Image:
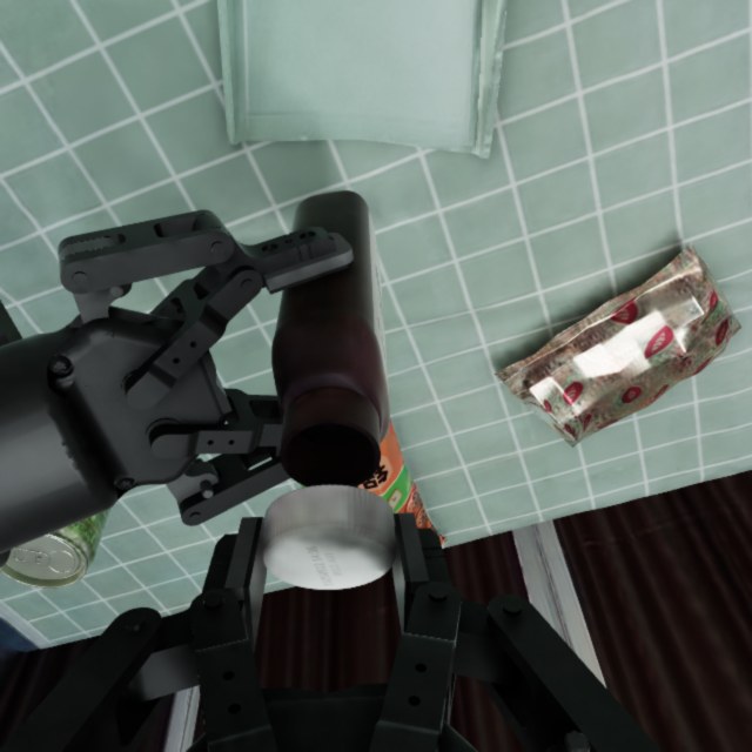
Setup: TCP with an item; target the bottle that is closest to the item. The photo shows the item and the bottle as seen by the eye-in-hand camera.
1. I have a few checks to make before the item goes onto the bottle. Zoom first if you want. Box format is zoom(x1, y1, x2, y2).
zoom(180, 360, 460, 640)
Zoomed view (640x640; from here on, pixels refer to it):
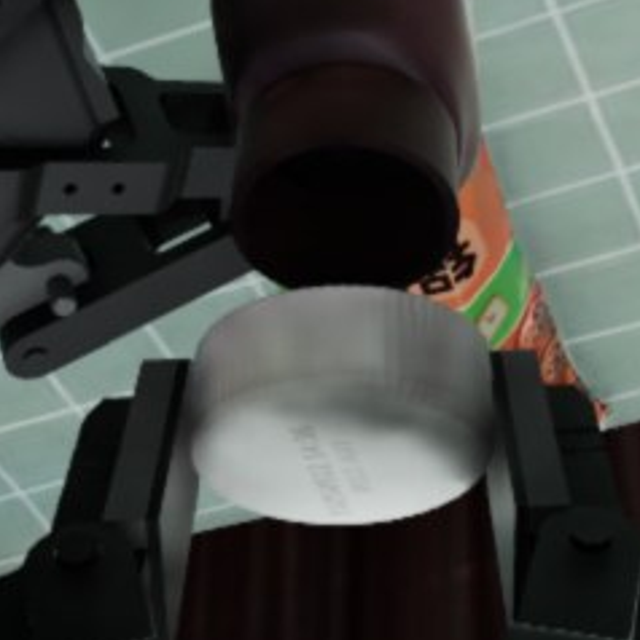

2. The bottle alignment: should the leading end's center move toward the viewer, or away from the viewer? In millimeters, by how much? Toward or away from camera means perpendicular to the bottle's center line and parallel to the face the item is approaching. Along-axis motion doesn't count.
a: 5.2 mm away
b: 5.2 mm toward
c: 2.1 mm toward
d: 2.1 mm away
b

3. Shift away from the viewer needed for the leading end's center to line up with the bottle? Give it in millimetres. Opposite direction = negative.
-5.2

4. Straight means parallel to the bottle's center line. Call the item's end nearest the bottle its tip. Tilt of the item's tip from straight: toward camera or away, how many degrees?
Toward, 12°

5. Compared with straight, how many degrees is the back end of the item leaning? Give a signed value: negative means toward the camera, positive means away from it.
+12°

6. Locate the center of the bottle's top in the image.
[344, 222]

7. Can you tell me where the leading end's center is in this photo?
[343, 360]

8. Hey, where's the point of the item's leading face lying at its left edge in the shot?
[195, 360]

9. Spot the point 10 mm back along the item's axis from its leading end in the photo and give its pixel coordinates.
[343, 425]

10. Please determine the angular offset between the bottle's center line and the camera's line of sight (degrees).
45

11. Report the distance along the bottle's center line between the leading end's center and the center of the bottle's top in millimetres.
22.3 mm

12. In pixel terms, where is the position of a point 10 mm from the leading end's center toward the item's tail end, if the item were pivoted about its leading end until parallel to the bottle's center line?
[342, 417]

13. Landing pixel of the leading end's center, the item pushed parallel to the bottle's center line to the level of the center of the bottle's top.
[346, 246]
